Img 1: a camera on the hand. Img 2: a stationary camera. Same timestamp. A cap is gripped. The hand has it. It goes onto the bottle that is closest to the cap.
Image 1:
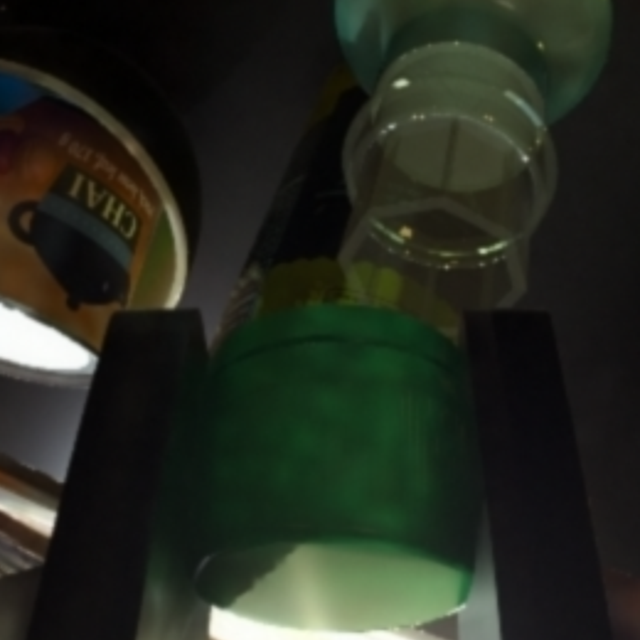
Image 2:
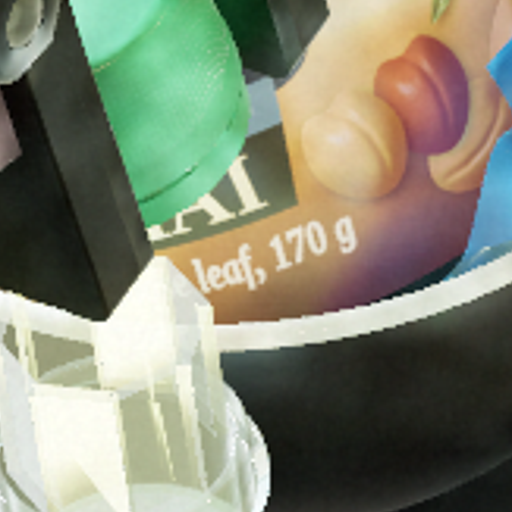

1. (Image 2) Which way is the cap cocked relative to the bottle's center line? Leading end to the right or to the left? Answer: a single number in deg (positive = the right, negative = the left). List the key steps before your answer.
Leading end at [116, 137]
10 mm back along its center line: [82, 61]
If it were straight, that would be at [103, 52]
The difference has a component of 22.2 px to the left
At about 11.59 px/mm, that's 22.2 / 11.59 = 1.9 mm
Its back end leans asin(1.9 / 10) = 11° that way, so its leading end points to the right
So: +11
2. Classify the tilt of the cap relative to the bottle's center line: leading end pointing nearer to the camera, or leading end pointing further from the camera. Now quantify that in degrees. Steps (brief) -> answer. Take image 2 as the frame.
If it were straight, the cap would be seen about 49° from end-on
It's seen about 46° from end-on
Its back end leans 49 - 46 = 3° nearer to the camera, so its leading end points further from the camera
So: Further, 3°
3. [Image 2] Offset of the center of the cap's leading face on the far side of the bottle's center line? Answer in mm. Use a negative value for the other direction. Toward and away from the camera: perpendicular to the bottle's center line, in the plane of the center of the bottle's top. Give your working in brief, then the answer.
Image 2: leading end at [116, 137], bottle at [98, 325]
Image 1: leading end at [339, 388], bottle at [432, 273]
Let g be the gap along the axis, d the offset away from image 2's camera, and s the offset to the right in image 2
s ≈ 4.2 mm
In image 2 it looks 16.1 mm out along the axis: 0.73 g + 0.68 d = 16.1
In image 1 it looks -6.5 mm across the axis (right is positive): -0.72 d - 0.7 s = -6.5
Solving: g = 17.4 mm, d = 4.9 mm
So: +4.9
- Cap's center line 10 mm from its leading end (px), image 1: [336, 485]
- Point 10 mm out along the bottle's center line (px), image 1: [420, 340]
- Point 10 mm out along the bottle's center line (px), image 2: [84, 243]
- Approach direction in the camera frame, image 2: [0.09, 0.74, 0.67]
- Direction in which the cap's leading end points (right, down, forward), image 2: [0.27, 0.66, 0.71]
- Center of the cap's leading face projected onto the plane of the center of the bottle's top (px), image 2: [139, 280]
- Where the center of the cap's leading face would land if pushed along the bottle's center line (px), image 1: [370, 265]
